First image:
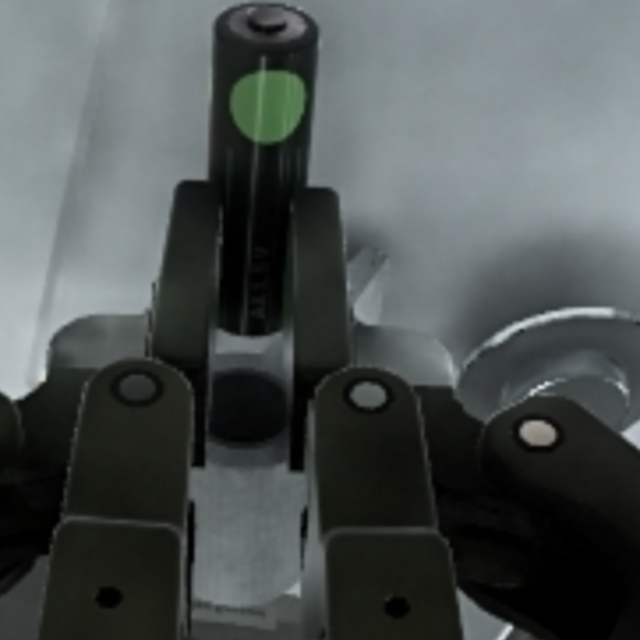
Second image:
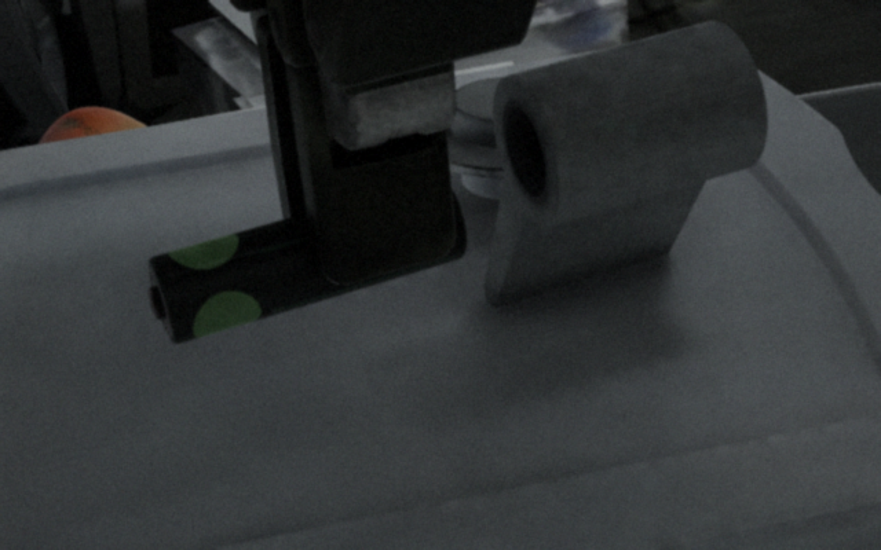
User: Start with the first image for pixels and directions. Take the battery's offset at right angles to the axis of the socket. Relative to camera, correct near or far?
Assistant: Near
